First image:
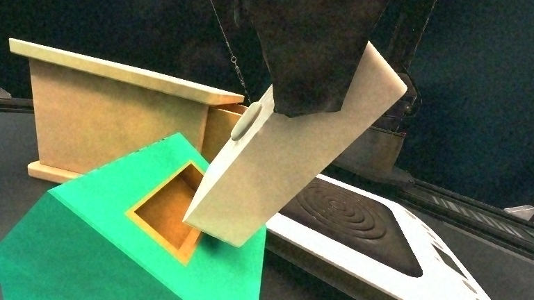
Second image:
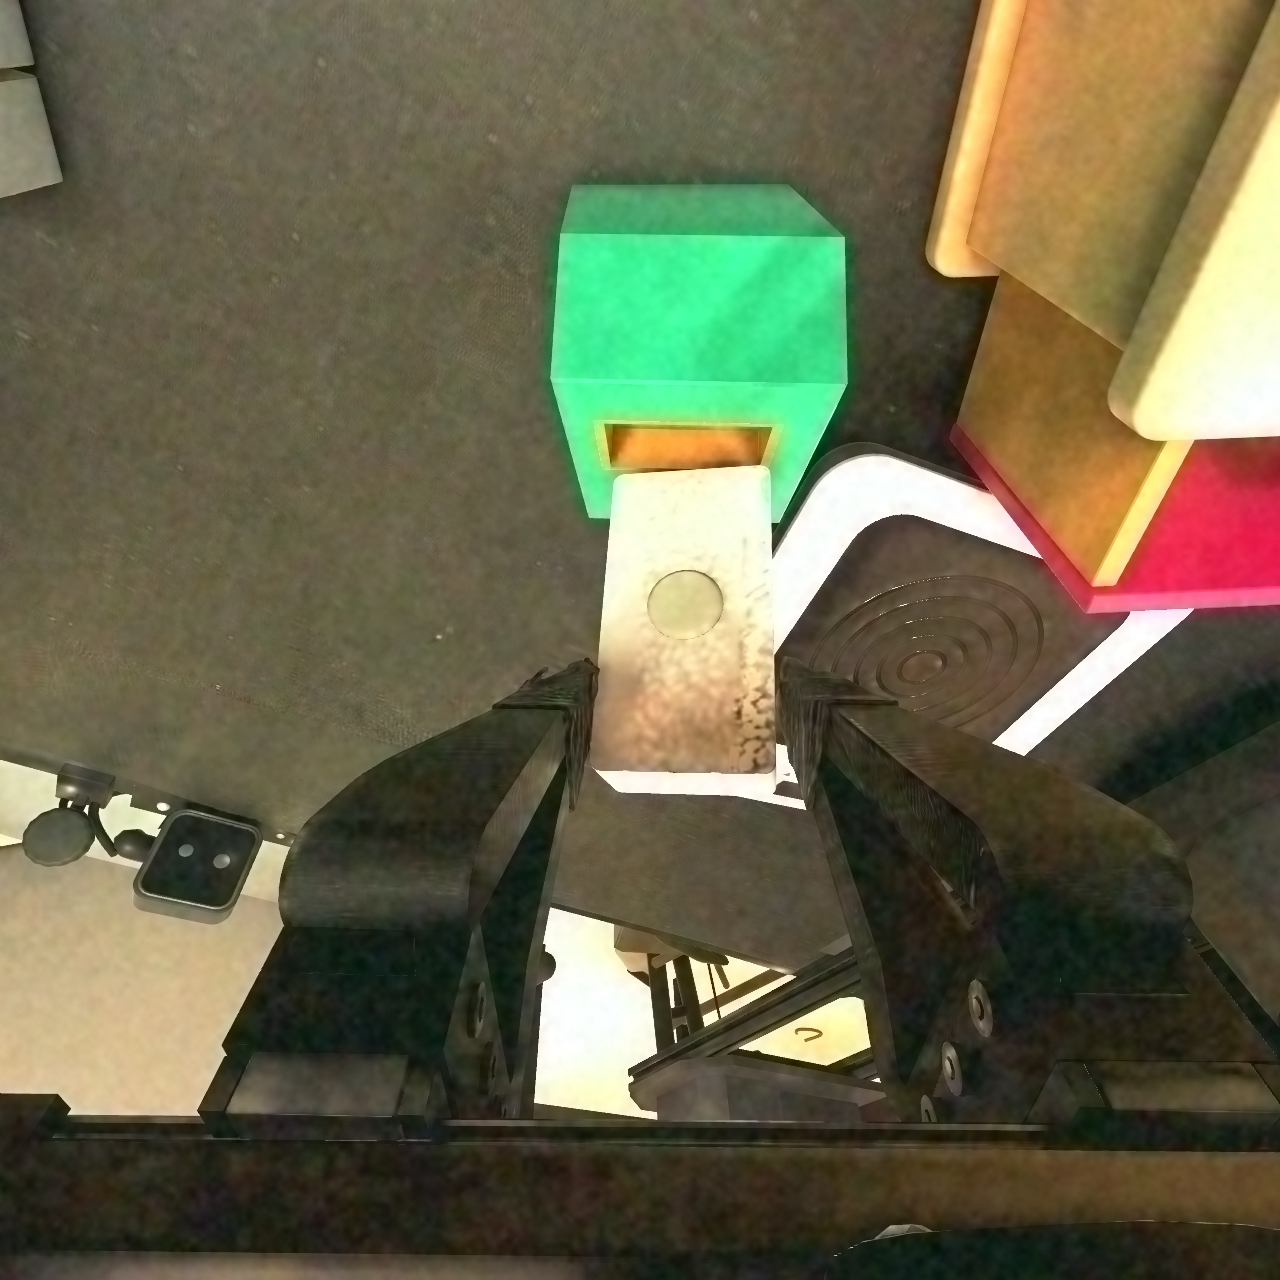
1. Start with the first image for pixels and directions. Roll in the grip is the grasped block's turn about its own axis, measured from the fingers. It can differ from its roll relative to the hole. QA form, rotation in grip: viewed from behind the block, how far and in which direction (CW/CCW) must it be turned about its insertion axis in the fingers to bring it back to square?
10° CW

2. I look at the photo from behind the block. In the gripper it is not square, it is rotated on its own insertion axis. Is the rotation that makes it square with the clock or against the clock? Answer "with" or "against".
with

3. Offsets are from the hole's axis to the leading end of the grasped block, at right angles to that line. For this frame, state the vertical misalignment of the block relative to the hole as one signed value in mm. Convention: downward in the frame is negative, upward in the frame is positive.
-7.6 mm

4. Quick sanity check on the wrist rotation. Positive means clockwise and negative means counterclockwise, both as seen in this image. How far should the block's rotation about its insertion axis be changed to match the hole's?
9°

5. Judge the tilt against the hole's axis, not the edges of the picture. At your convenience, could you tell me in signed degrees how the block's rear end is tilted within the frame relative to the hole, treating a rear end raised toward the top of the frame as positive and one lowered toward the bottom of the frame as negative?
+12°

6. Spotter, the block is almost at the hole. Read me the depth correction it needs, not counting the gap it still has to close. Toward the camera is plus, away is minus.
+5.0 mm

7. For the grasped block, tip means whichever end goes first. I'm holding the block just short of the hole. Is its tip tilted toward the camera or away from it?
Away from the camera.
